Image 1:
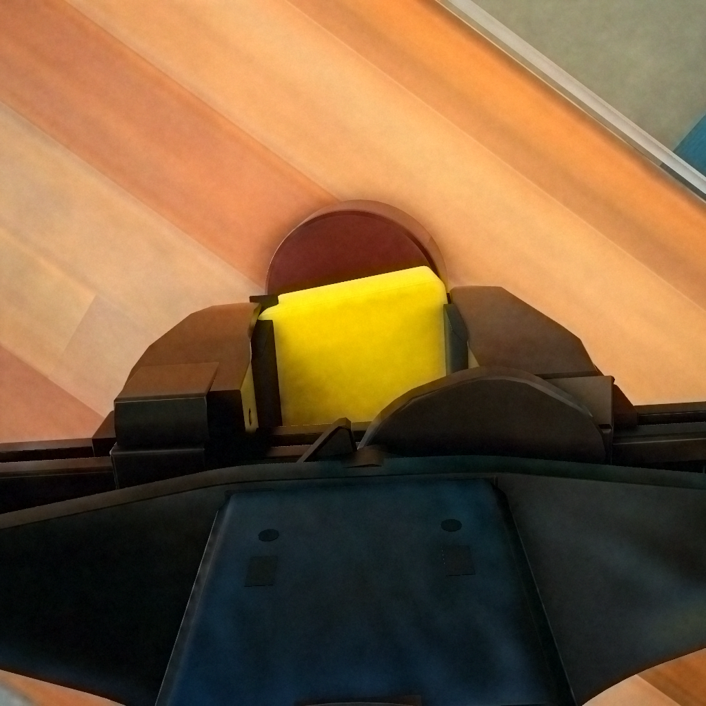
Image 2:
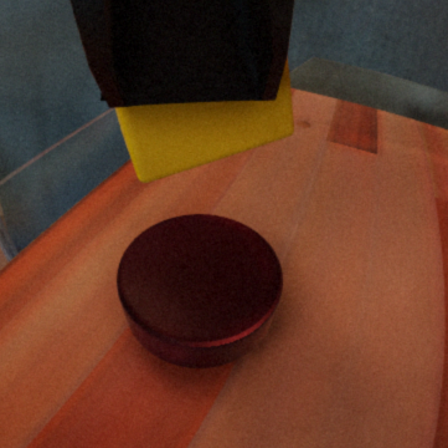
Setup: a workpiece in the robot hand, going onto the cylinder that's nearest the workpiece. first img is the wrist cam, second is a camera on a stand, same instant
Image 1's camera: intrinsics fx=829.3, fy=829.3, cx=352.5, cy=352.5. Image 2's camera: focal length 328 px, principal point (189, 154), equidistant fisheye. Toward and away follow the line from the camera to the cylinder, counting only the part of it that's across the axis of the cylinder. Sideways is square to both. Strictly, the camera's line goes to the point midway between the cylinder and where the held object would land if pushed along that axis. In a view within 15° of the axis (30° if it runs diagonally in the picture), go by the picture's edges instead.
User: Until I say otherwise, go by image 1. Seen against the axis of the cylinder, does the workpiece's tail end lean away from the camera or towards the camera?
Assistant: towards

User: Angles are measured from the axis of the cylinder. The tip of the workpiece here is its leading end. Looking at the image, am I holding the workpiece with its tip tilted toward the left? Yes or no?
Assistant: Yes

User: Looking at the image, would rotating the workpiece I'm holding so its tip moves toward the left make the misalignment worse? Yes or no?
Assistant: Yes
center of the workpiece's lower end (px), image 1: (367, 353)
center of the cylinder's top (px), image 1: (351, 302)
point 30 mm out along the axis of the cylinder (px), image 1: (324, 345)
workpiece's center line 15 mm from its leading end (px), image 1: (366, 369)
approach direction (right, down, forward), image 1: [0.17, -0.34, 0.93]
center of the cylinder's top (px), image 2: (200, 268)
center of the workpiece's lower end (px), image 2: (197, 133)
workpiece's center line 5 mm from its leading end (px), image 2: (192, 110)
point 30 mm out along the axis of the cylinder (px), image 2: (201, 170)
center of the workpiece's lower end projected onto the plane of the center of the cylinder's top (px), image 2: (196, 242)
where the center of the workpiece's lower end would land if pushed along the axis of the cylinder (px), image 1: (390, 304)

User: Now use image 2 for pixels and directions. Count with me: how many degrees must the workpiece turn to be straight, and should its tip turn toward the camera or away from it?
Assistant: 8 degrees, away from the camera.

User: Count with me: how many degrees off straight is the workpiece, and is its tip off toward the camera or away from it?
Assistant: 8 degrees, toward the camera.
